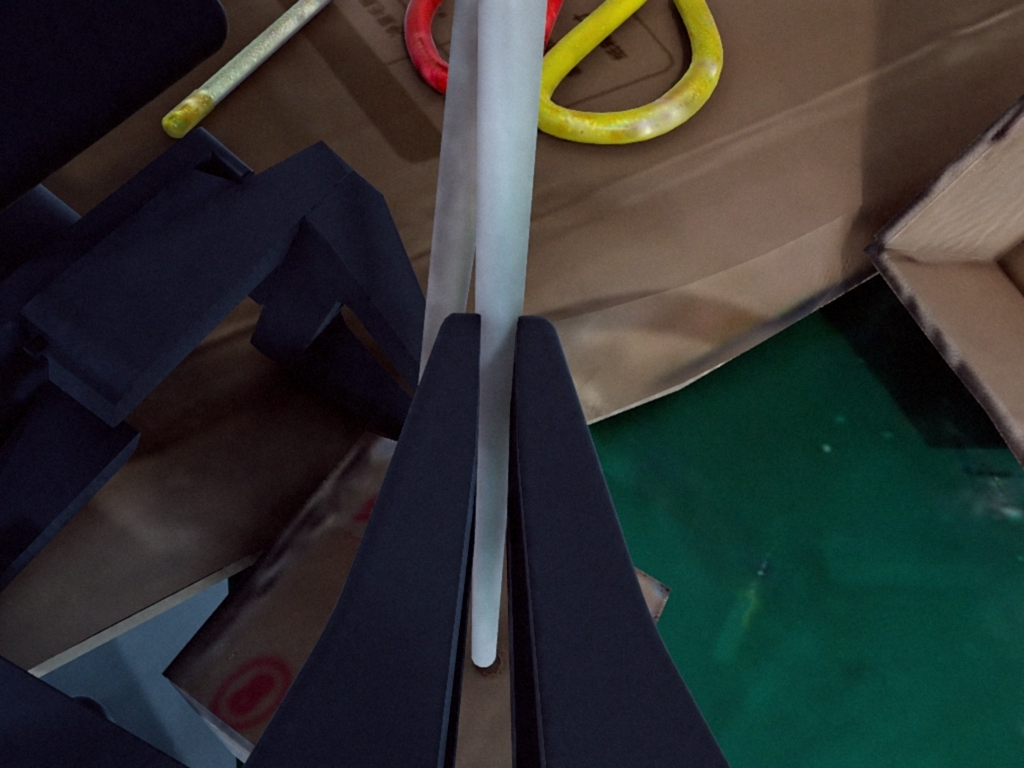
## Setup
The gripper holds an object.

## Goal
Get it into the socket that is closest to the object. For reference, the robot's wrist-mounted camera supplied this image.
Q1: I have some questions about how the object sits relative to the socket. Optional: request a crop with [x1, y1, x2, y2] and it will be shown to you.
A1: [410, 590, 530, 710]
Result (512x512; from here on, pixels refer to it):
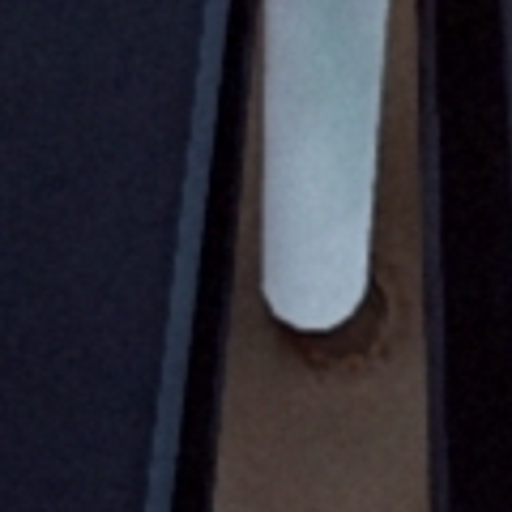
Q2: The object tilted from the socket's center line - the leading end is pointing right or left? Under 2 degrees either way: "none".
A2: Right
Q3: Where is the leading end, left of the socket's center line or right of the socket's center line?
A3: Left
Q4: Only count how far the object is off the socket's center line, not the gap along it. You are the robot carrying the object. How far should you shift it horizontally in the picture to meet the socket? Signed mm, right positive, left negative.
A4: +2 mm
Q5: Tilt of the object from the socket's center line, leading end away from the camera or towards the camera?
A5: Towards
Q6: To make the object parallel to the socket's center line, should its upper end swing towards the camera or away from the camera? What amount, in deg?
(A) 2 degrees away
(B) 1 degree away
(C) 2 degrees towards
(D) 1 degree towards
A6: C
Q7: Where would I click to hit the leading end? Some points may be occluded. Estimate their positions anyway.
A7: (313, 281)
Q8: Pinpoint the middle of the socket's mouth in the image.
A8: (339, 310)
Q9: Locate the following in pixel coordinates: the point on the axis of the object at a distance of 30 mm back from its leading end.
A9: (324, 35)
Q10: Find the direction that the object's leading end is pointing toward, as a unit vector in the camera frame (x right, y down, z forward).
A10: [-0.04, 0.58, 0.81]
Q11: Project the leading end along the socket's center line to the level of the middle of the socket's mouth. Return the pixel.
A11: (306, 310)
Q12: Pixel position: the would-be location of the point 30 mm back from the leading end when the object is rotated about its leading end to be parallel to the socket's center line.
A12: (367, 71)
